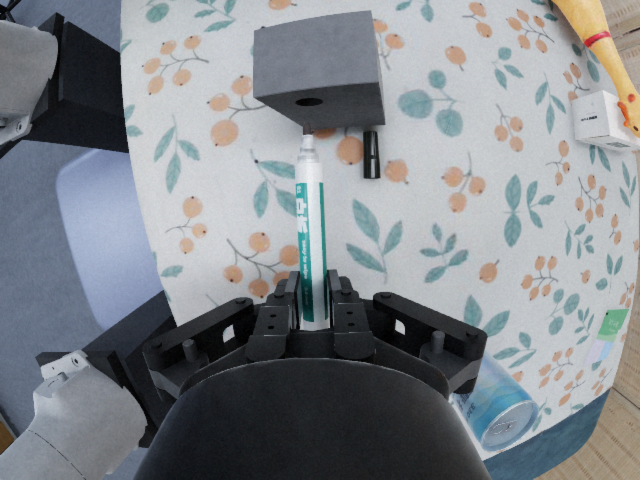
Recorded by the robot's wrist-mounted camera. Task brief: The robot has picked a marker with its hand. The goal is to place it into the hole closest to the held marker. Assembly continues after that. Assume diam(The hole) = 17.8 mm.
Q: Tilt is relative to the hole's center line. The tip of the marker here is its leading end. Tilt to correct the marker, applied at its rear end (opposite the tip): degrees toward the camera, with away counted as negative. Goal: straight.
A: -2°
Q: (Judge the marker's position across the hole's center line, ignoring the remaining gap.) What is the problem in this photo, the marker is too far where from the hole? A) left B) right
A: A
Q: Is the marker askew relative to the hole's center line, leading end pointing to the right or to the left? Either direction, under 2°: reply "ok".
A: ok
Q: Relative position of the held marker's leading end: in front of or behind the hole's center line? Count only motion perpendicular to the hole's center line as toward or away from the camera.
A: In front
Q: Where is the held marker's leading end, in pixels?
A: x=306, y=122
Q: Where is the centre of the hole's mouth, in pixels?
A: x=309, y=102
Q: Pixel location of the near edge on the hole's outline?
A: x=309, y=98
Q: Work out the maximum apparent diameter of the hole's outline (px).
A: 28 px
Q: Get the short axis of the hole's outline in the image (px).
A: 8 px
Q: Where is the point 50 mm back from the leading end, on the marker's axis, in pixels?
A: x=310, y=205
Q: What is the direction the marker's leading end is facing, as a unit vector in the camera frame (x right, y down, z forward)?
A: [-0.04, -0.99, -0.13]
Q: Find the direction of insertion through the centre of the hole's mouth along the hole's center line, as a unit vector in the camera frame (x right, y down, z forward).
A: [-0.04, -0.98, -0.17]
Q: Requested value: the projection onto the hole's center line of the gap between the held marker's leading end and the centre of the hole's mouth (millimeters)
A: 16.2 mm
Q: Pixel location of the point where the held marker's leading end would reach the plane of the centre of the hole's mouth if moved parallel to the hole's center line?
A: x=305, y=96
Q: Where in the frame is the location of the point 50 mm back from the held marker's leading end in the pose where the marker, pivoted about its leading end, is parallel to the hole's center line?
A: x=310, y=205
